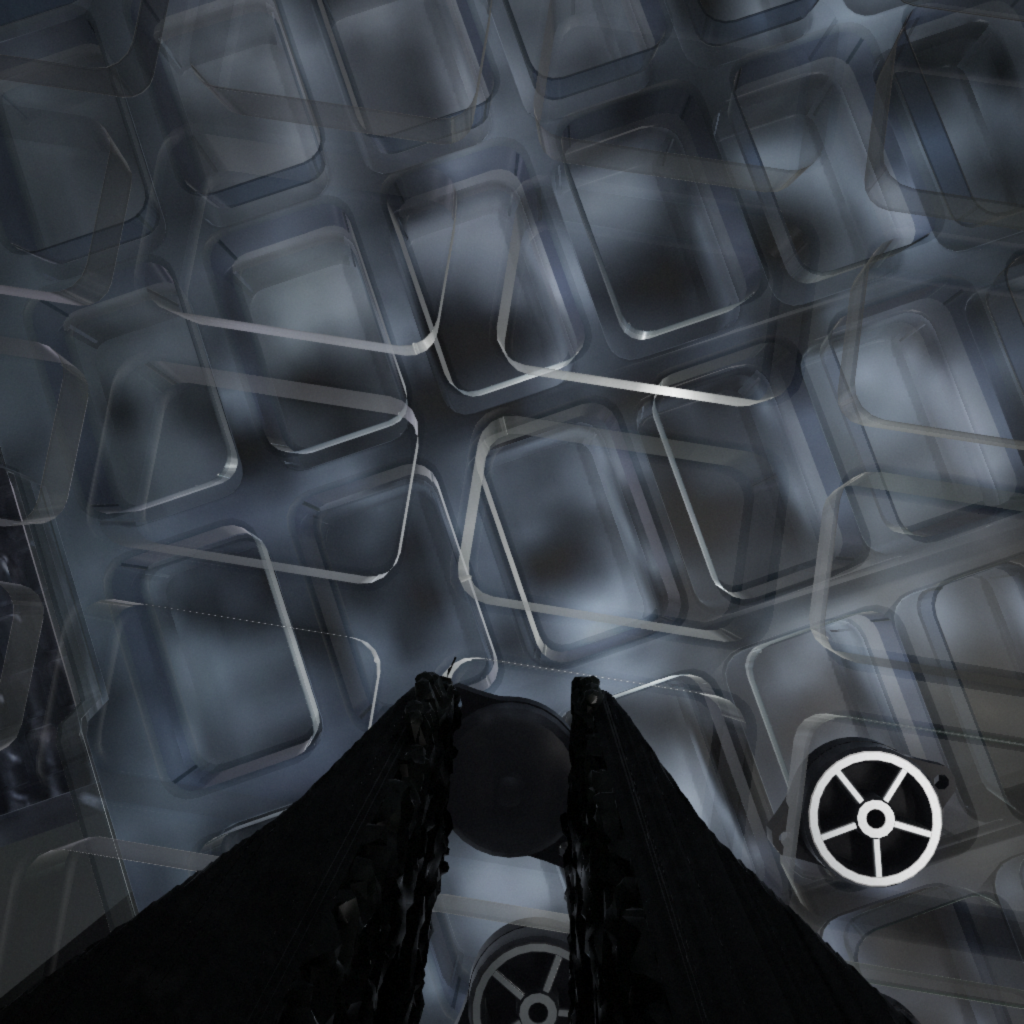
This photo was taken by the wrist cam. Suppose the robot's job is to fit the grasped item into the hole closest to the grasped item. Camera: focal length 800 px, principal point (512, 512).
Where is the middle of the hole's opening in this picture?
(583, 776)

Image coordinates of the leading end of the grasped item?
(510, 770)

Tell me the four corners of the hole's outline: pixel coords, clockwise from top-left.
(440, 650), (755, 700), (729, 906), (408, 854)

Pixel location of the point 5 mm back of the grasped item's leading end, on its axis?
(509, 782)

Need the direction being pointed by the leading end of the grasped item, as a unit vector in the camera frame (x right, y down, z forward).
[0.02, 0.03, 1.00]

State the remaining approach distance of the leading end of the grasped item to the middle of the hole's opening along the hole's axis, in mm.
Hard to tell from nearly end-on: about 0 to 11 mm. A side view would help.

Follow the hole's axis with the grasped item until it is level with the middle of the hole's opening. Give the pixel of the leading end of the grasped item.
(510, 767)

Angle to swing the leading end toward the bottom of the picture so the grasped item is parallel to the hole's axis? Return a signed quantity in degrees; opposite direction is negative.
3

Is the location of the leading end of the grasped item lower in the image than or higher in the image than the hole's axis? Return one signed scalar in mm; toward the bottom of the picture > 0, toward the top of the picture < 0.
-1

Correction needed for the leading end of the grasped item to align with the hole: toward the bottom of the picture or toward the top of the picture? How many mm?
Down, 1 mm

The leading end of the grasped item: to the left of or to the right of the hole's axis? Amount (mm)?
Left, 9 mm

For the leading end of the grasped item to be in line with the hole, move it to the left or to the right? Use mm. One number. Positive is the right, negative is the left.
9
